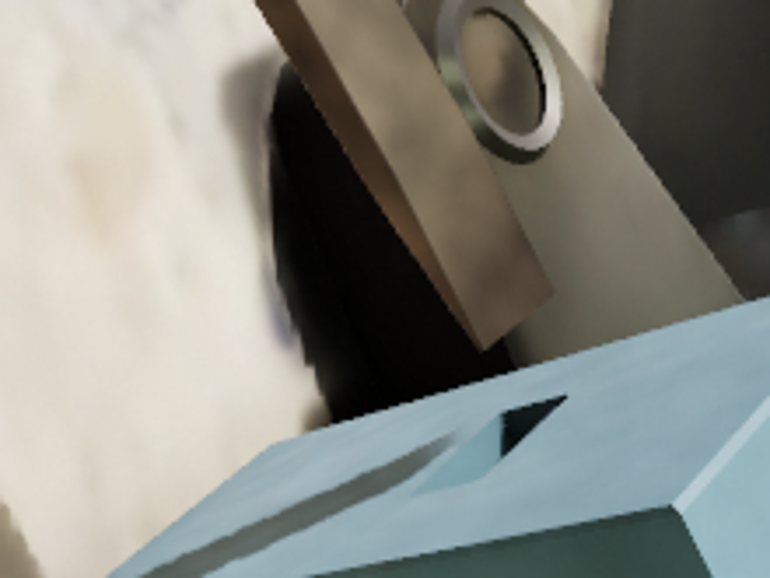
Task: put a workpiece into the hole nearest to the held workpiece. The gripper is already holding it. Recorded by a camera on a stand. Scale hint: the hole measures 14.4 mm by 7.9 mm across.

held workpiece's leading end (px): (518, 322)
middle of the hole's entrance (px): (490, 444)
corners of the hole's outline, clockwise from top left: (406, 497), (500, 412), (572, 392), (479, 480)
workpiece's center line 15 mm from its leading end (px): (423, 163)
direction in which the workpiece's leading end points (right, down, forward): [0.53, 0.84, 0.14]
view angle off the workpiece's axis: 81°
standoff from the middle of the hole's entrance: 6.9 mm
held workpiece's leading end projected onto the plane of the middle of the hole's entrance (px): (556, 396)
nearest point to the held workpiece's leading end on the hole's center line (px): (451, 369)

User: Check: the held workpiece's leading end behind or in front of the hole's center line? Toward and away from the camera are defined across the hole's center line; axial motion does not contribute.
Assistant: behind

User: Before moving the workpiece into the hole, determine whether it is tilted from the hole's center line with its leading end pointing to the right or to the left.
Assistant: right

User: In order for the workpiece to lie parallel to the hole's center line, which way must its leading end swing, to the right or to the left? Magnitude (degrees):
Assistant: left, 3°

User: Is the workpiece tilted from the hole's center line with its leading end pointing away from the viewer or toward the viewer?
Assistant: toward

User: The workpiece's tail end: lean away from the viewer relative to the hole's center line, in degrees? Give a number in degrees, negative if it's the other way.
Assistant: 3
